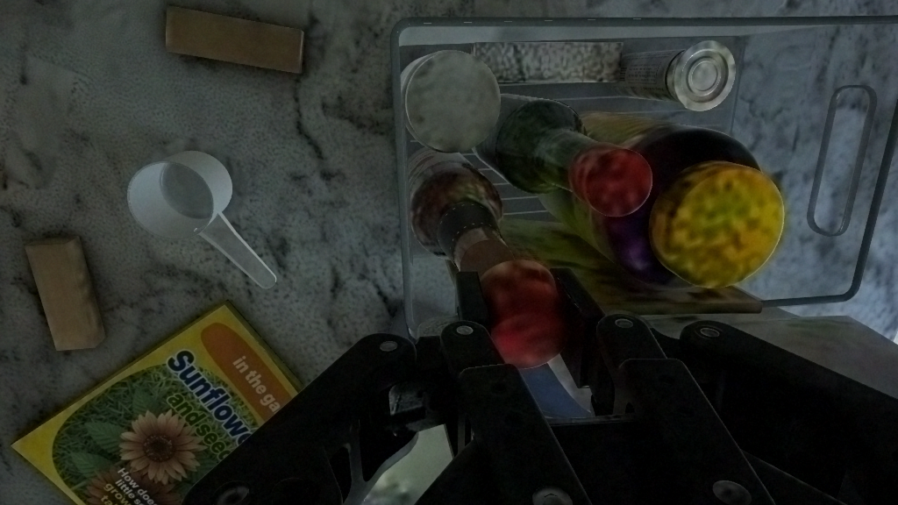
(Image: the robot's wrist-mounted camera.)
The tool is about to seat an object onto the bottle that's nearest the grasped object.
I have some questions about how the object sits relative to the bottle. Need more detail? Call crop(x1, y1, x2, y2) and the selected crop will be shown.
crop(420, 180, 620, 380)
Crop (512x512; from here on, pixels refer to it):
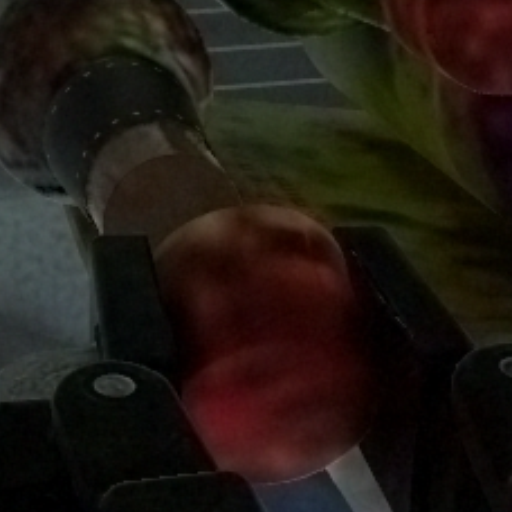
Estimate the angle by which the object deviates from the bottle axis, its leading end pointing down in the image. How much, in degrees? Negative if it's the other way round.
-20
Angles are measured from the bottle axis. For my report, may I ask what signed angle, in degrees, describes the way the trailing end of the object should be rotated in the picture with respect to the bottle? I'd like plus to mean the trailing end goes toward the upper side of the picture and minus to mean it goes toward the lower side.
+20°
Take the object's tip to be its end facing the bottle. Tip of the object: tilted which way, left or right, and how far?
3° to the right
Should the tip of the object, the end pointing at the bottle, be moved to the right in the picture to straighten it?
No
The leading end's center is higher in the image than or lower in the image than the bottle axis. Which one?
higher
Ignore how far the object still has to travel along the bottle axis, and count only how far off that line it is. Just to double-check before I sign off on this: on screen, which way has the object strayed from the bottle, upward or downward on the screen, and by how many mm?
Upward, 4 mm
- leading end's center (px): (241, 285)
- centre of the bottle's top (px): (173, 222)
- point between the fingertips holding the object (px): (230, 295)
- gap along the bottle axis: 34 mm
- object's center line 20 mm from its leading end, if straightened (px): (287, 356)
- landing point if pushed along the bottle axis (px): (182, 194)
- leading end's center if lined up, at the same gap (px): (230, 318)
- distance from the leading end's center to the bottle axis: 5 mm
